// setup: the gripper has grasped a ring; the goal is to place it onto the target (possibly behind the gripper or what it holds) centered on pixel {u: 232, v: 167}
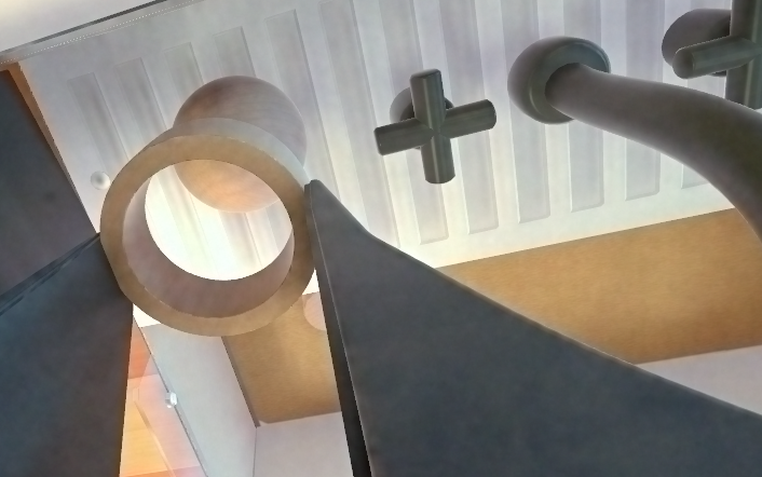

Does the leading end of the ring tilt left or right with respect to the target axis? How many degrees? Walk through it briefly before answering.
Leading end at [218, 213]
10 mm back along its center line: [211, 232]
If it were straight, that would be at [212, 234]
The difference has a component of 1.4 px left
At about 5.12 px/mm, that's 1.4 / 5.12 = 0.3 mm
Its tail end leans asin(0.3 / 10) = 2° that way, so its leading end points right
=> Right, 2 degrees

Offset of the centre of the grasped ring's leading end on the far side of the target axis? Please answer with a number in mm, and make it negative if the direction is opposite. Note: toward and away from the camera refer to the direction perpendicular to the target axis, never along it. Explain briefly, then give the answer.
Leading end at [218, 213], target at [232, 167]
Gap along the axis ≈ 28.5 mm
Pushed straight on, it lands at [231, 169]
Its miss has a component of 2.1 px farther from the camera
Scale that way ≈ 3.56 px/mm
Offset = 2.1 / 3.56 = 0.6 mm
=> +0.6

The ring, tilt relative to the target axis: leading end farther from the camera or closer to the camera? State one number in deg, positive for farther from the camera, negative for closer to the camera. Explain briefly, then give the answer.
If it were straight, the ring would be seen about 25° from end-on
It's seen about 23° from end-on
Its tail end leans 25 - 23 = 2° closer to the camera, so its leading end points farther from the camera
=> +2
